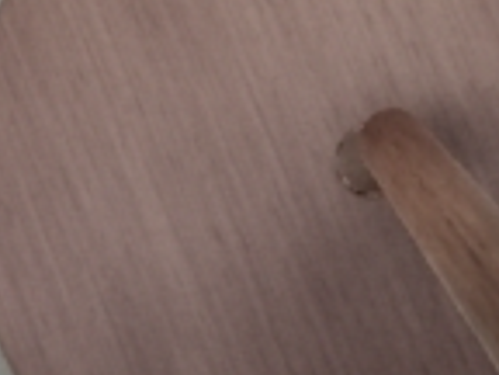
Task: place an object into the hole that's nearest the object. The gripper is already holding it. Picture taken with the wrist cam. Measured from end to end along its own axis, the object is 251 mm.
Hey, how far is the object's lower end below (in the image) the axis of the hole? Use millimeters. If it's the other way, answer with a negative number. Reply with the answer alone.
-4
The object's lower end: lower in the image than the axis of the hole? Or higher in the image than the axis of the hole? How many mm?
Higher, 4 mm
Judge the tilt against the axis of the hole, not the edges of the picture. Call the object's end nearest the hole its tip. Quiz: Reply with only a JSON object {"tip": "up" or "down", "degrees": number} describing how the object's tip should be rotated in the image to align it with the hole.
{"tip": "down", "degrees": 14}
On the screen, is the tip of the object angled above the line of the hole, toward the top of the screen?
Yes
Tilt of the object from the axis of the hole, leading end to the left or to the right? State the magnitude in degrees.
Left, 10°
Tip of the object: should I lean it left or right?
Right.
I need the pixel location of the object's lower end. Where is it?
(391, 140)
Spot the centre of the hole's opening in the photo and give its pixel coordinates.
(372, 160)
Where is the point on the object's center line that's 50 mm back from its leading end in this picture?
(455, 224)
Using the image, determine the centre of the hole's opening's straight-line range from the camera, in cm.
23.7 cm
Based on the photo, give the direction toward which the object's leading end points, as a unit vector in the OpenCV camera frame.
[-0.24, -0.14, 0.96]
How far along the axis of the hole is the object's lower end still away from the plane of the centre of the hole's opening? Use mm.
Hard to tell from nearly end-on: about 0 to 17 mm. A look from the side would settle it.
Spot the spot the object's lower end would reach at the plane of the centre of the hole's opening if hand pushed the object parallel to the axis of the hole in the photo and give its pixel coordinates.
(391, 140)
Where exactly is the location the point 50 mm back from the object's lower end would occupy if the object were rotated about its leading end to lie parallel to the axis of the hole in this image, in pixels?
(391, 138)
